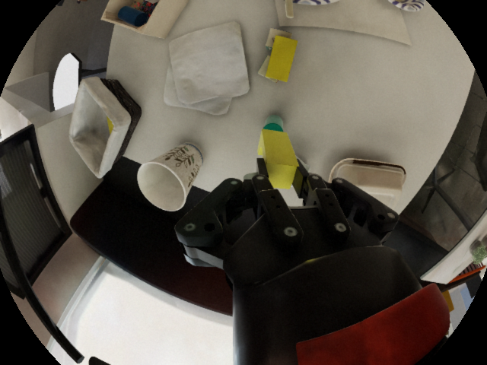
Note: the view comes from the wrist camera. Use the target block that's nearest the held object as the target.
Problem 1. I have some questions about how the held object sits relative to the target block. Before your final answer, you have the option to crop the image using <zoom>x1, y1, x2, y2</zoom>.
<zoom>220, 110, 320, 210</zoom>
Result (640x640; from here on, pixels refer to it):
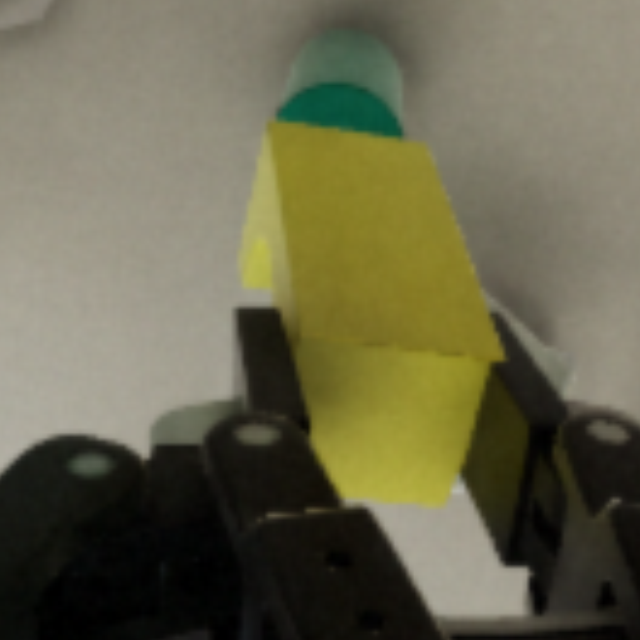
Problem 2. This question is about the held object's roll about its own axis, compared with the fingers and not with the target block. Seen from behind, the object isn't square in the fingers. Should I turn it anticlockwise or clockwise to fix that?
anticlockwise
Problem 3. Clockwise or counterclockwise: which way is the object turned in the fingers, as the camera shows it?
clockwise
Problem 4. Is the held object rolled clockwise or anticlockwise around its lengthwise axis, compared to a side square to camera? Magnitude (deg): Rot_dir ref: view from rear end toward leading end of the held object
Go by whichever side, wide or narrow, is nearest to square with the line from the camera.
clockwise, 23.6 degrees
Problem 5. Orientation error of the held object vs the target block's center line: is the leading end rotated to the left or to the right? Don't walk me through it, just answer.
left
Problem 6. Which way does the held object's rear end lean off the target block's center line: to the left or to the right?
right
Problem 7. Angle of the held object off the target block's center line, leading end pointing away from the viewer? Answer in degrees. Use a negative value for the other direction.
-11.2
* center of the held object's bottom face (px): (330, 199)
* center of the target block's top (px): (336, 149)
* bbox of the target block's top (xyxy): [268, 83, 405, 214]
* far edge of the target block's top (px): (328, 213)
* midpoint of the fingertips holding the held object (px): (360, 371)
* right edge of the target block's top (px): (404, 159)
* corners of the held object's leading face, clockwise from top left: (266, 117), (428, 142), (387, 275), (237, 255)
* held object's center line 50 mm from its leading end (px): (369, 379)
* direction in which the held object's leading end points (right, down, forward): [0.01, -0.70, 0.71]
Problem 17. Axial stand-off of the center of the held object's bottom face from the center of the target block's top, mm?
Can't tell exactly at this size: about 10 to 34 mm. A closer look would settle it.
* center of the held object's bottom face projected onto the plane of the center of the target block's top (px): (336, 150)
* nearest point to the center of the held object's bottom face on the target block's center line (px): (330, 198)
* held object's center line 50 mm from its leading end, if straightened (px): (315, 317)
